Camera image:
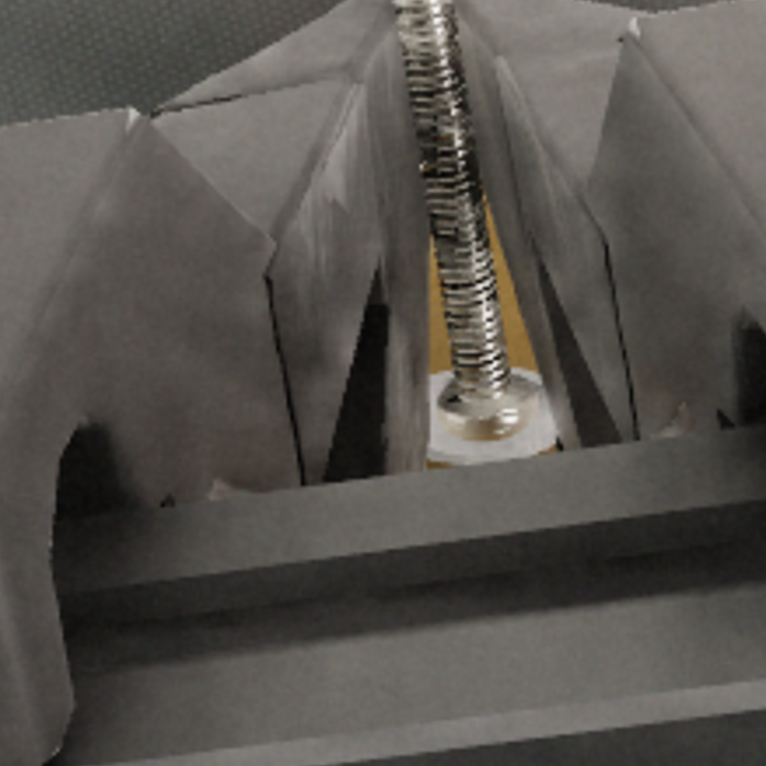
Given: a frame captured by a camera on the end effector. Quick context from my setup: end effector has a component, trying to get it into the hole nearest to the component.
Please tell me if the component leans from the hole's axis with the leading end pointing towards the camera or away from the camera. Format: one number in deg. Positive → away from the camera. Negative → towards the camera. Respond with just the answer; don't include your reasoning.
-5

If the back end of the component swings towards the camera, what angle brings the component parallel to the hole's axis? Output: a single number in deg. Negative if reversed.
5

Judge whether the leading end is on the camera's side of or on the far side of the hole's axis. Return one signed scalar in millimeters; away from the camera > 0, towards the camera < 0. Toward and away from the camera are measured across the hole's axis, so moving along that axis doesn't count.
-6

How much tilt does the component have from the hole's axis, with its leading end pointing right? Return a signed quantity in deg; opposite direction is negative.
4

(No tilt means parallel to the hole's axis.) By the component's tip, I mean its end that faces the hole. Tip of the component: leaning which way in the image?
Right
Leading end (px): (490, 430)
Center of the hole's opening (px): (480, 412)
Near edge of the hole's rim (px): (483, 455)
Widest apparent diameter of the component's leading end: 101 px
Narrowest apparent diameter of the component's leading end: 44 px
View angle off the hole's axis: 61 degrees
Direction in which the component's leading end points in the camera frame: [0.16, 0.98, 0.15]
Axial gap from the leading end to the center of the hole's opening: 2 mm
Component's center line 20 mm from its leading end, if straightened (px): (470, 158)
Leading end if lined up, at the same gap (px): (478, 390)
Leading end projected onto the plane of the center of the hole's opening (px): (492, 453)
